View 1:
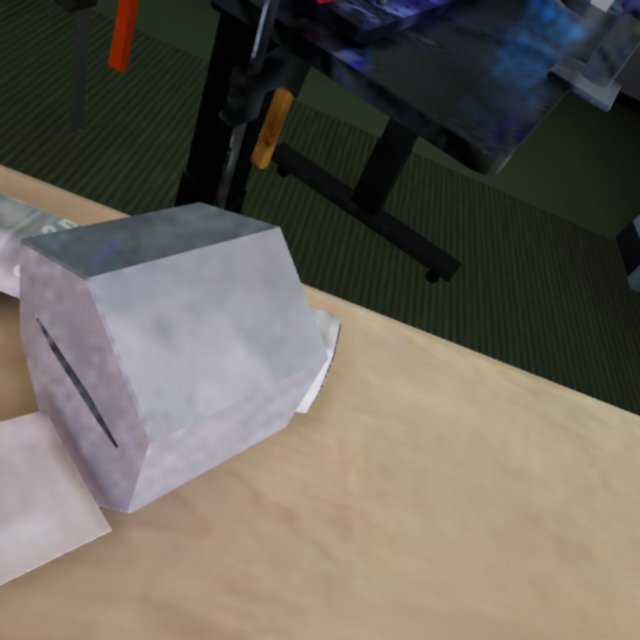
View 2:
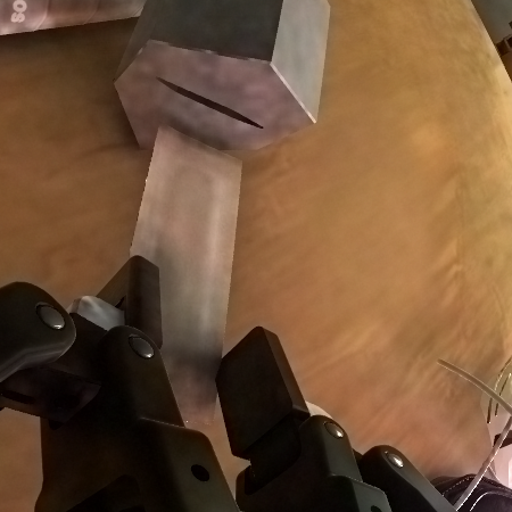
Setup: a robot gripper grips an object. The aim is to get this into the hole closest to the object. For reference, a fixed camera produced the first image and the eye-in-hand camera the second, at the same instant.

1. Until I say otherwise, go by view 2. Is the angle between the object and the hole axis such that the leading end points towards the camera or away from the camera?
away

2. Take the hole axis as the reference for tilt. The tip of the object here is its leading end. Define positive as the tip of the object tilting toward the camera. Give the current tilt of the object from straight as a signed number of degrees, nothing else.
-12

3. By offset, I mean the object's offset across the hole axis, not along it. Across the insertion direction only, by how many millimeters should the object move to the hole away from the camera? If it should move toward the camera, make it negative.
-26 mm

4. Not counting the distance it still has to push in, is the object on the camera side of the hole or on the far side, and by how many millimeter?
On the far side, 26 mm.

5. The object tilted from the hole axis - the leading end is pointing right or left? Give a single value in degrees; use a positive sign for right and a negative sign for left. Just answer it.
-5

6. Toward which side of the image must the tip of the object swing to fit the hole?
Right
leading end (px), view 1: x=77, y=468
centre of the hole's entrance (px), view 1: x=74, y=378
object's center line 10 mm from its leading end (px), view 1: x=37, y=483
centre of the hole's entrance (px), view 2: x=211, y=104
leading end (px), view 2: x=202, y=142
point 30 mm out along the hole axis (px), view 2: x=186, y=192
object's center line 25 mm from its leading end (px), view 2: x=192, y=203
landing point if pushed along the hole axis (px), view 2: x=203, y=136
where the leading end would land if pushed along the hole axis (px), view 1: x=87, y=463

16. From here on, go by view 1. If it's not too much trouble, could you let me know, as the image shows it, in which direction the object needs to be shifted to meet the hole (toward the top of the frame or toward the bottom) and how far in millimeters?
Toward the top of the frame, 20 mm

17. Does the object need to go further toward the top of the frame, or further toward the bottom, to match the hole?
Further toward the top
